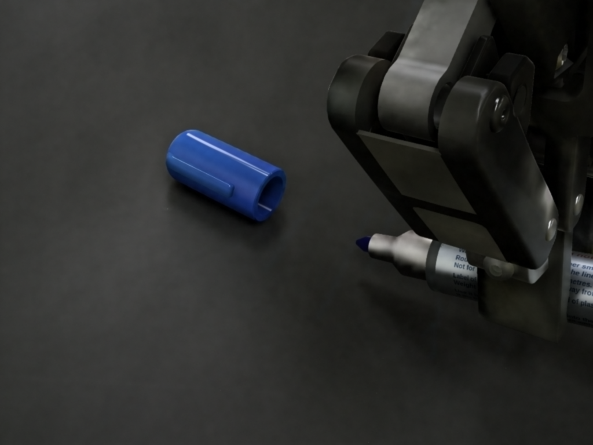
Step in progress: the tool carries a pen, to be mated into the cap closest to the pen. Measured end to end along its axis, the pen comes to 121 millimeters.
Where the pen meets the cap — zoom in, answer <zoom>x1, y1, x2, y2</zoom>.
<zoom>210, 70, 480, 340</zoom>
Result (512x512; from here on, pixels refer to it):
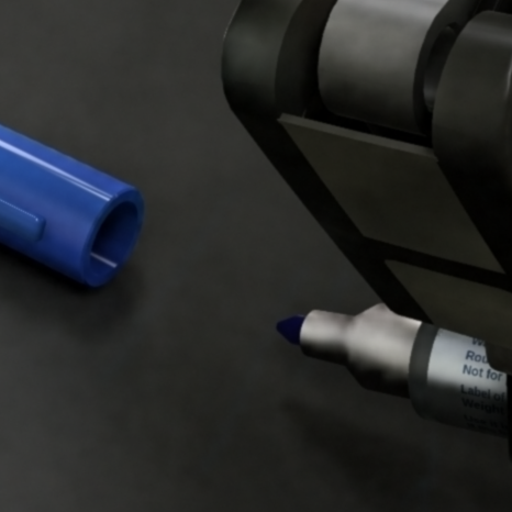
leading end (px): (277, 325)
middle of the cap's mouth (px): (114, 238)
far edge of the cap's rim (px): (129, 246)
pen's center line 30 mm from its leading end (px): (453, 362)
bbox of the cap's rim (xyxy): [90, 200, 137, 275]
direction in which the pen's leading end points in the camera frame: [-0.81, -0.16, 0.57]
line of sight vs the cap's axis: 65.0 degrees
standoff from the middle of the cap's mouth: 3.19 cm
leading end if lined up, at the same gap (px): (282, 320)
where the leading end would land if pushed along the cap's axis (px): (108, 243)
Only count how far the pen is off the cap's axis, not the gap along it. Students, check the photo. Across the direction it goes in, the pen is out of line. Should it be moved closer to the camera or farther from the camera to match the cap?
Farther
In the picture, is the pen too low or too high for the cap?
It's too low in the picture.
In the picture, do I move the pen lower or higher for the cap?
Move it higher in the picture.
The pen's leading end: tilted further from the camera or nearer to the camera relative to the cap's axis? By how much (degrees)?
further, 12.7 degrees
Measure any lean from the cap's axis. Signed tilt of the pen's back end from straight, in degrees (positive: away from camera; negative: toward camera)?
-12.7°
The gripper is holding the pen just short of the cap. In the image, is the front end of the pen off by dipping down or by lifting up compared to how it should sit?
down
